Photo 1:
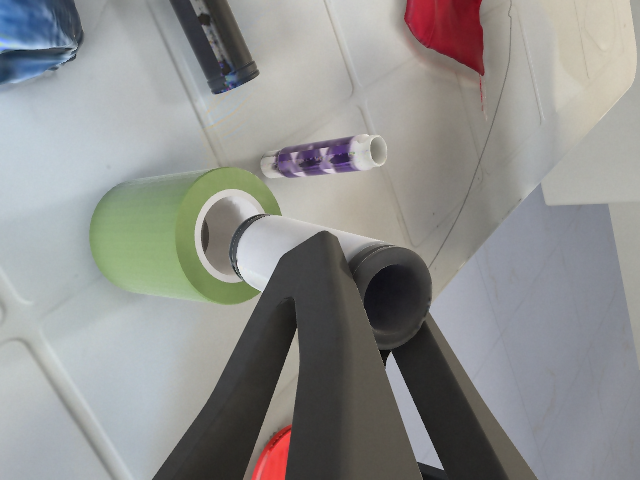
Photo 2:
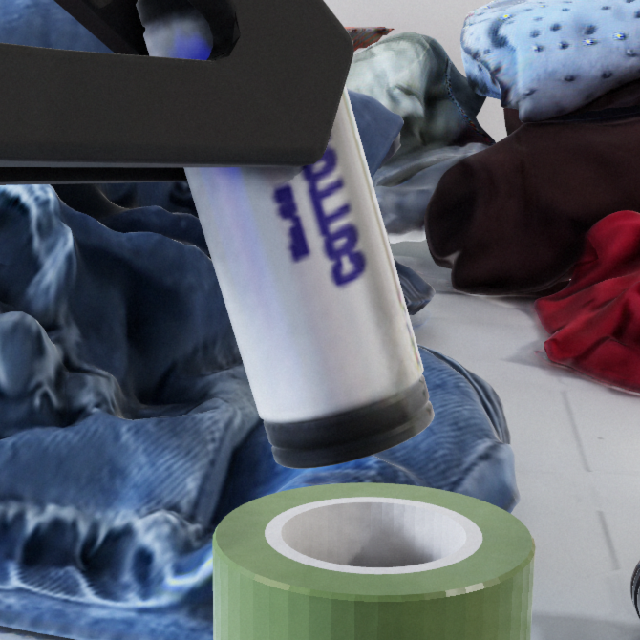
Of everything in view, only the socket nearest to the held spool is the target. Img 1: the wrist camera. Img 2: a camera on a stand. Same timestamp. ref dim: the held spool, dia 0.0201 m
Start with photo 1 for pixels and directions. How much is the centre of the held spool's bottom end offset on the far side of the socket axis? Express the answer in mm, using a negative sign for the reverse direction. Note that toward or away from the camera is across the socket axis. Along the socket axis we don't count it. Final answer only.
-0.5

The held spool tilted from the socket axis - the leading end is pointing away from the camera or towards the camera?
away
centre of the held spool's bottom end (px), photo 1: (262, 249)
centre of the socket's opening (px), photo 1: (234, 235)
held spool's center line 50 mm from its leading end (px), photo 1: (371, 291)
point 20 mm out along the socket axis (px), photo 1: (281, 235)
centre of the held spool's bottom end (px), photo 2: (354, 437)
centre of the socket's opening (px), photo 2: (373, 532)
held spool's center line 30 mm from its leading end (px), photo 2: (283, 193)
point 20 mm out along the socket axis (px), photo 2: (376, 374)
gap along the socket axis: 13.0 mm
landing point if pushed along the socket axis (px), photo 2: (352, 540)
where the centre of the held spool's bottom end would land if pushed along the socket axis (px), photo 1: (232, 249)

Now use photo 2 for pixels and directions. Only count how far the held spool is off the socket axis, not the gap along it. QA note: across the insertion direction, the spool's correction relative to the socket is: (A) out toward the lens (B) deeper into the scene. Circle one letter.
B
